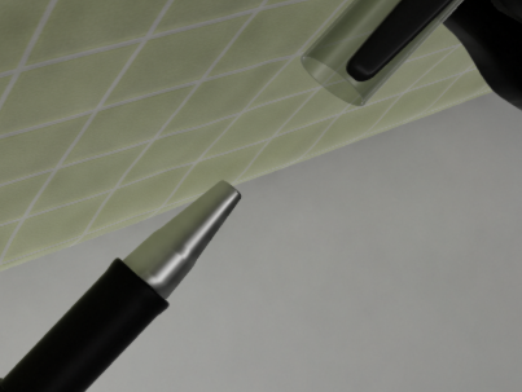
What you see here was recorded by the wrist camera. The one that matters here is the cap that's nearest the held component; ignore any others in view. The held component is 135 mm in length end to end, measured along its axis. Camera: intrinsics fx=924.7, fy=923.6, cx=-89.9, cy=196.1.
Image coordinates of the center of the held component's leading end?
(232, 187)
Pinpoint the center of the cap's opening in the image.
(331, 81)
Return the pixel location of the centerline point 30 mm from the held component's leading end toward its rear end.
(61, 366)
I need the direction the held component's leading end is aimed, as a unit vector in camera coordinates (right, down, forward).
[0.67, -0.74, -0.11]
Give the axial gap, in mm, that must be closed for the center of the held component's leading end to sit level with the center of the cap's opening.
18.8 mm
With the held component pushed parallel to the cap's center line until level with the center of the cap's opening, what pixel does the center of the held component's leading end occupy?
(343, 69)
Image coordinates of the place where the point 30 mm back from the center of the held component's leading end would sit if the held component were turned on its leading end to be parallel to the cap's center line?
(63, 367)
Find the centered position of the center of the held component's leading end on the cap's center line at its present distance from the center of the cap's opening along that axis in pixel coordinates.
(227, 192)
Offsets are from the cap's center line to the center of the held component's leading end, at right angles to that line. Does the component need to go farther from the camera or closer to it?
Farther from the camera, by 7.5 mm.
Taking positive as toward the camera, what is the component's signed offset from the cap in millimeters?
+7.5 mm
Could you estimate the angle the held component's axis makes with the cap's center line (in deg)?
1°
